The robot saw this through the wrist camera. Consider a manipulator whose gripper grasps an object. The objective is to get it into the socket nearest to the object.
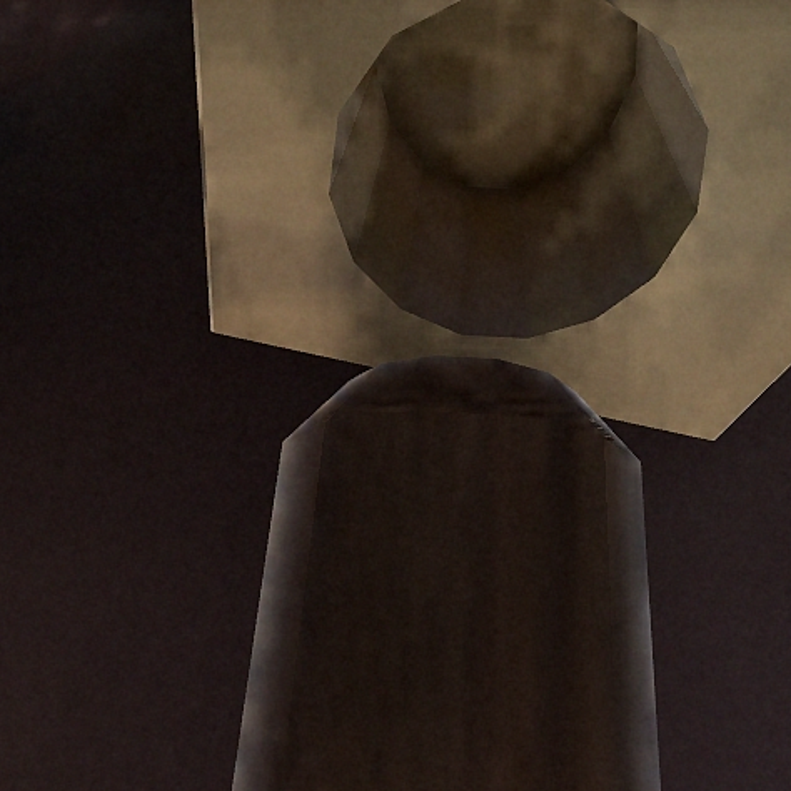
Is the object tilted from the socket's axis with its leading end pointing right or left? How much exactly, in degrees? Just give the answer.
1° right

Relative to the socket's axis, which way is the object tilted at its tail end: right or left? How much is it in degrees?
1° left

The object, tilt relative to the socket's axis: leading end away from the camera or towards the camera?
towards

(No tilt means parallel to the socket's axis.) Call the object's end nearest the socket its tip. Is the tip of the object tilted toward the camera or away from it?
toward

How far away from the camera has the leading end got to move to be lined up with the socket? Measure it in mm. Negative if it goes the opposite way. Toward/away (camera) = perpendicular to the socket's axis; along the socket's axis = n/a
-10.8

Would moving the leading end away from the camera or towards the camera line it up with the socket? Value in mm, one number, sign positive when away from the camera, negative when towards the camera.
-10.8

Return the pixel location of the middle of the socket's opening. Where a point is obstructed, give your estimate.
(511, 203)

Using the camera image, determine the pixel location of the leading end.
(460, 404)

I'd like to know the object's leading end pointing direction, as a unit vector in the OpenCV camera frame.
[0.06, -0.93, 0.36]

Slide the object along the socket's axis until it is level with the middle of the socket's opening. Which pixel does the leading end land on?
(464, 300)

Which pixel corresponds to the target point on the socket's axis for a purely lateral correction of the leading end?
(516, 306)

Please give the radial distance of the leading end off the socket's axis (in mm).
11.6
